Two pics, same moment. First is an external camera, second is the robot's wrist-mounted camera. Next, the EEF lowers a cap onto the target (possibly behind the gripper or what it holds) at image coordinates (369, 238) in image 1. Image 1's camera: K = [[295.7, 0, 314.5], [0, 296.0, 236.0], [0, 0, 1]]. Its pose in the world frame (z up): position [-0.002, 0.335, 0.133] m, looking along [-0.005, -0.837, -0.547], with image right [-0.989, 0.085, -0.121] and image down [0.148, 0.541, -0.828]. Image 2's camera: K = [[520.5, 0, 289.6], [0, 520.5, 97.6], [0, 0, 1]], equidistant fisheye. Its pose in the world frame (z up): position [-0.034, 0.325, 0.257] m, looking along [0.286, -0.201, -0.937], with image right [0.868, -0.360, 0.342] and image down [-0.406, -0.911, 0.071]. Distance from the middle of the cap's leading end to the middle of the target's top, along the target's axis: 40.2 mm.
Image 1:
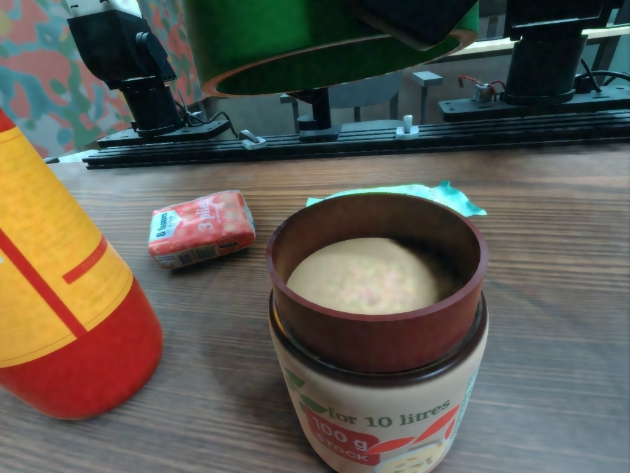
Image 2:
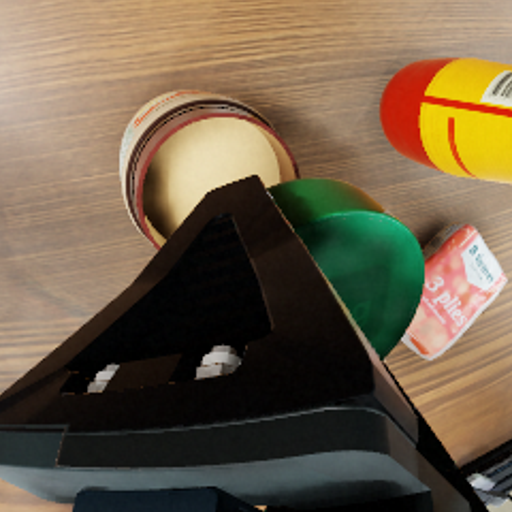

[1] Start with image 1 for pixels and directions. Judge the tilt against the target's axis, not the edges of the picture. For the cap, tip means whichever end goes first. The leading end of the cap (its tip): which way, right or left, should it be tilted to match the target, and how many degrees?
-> Left, 3.2°
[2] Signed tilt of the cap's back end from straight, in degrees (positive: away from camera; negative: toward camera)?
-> +11.9°
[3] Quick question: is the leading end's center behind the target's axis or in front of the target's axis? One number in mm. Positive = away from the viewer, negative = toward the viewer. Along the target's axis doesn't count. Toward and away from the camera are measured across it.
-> 19.0
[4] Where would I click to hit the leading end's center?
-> (332, 73)
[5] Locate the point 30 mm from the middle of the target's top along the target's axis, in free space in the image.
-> (366, 128)
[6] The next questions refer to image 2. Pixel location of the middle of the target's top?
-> (221, 196)
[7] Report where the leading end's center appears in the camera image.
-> (292, 282)
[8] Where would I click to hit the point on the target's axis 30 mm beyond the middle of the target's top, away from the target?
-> (244, 222)
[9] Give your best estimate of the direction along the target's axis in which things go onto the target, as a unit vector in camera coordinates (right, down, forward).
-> [-0.34, -0.07, 0.94]
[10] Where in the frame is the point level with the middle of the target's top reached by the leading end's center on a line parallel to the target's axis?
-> (254, 239)
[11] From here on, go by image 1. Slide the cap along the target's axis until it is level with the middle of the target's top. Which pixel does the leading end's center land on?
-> (343, 207)
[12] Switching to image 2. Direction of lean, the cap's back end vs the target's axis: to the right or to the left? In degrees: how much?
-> 5.8 degrees right
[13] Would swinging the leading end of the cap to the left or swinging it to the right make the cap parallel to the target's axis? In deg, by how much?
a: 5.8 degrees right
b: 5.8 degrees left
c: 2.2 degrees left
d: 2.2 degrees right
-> a
